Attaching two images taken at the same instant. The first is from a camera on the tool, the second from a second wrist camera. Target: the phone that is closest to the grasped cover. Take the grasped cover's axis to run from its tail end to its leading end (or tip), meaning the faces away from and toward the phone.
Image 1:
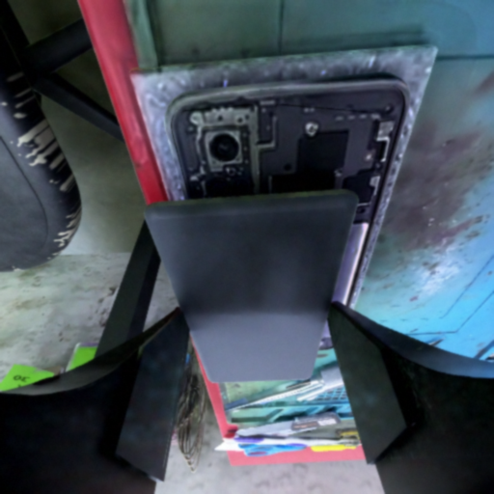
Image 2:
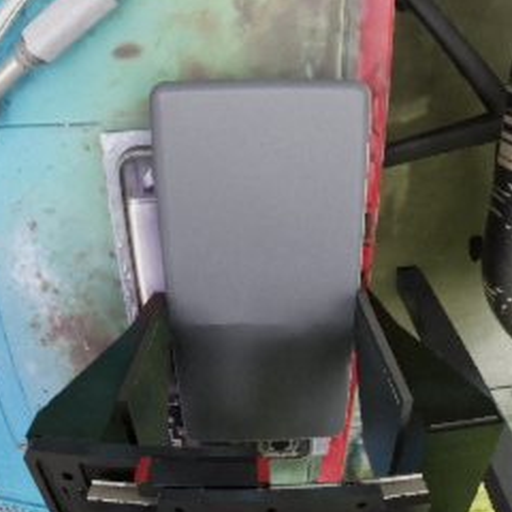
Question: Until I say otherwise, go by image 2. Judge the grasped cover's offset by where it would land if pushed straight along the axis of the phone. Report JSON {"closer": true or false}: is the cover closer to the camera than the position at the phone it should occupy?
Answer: {"closer": true}
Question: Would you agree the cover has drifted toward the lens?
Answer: Yes
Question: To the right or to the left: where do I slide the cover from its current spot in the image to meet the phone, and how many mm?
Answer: To the left, 14.3 mm
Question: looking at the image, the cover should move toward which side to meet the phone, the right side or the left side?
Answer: the left side
